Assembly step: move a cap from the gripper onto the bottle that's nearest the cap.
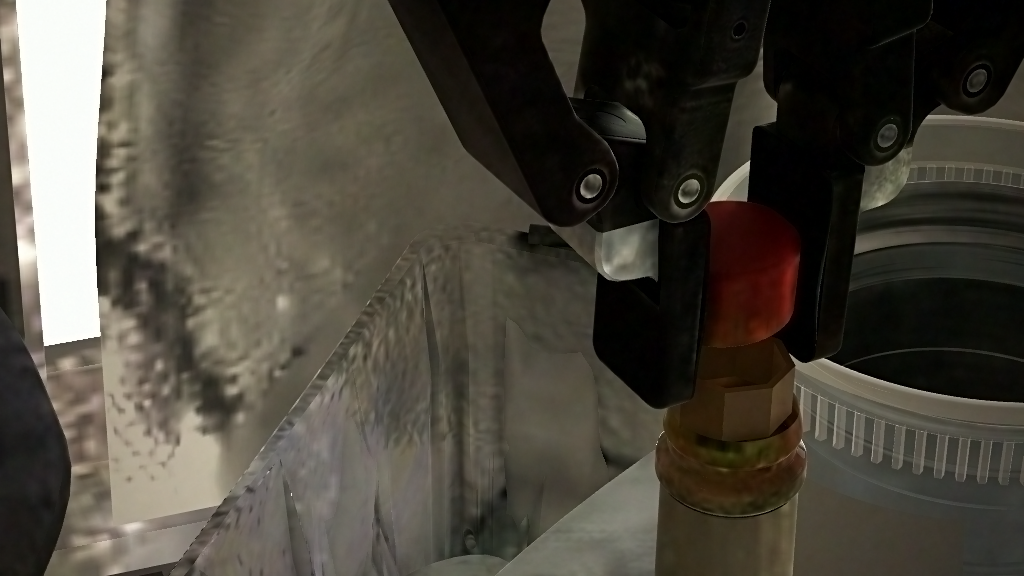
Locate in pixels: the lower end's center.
(722, 305)
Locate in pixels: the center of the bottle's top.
(732, 358)
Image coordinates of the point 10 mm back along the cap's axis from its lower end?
(724, 254)
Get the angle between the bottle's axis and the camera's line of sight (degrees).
57°
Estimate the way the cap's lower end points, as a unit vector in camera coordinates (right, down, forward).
[-0.01, 0.85, 0.53]
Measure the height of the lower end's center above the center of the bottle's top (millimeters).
9.4 mm
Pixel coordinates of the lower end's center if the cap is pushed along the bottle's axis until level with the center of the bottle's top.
(718, 353)
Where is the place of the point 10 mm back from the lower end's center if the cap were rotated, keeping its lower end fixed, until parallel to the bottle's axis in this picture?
(725, 254)
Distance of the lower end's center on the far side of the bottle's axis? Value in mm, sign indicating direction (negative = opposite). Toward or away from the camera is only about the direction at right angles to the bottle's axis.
1.5
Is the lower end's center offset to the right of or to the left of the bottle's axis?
left
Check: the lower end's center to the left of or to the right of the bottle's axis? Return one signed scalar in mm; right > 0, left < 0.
-2.3
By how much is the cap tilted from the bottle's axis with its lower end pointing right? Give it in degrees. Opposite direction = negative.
1
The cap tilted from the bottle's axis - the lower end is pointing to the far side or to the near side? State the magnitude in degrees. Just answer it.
0°
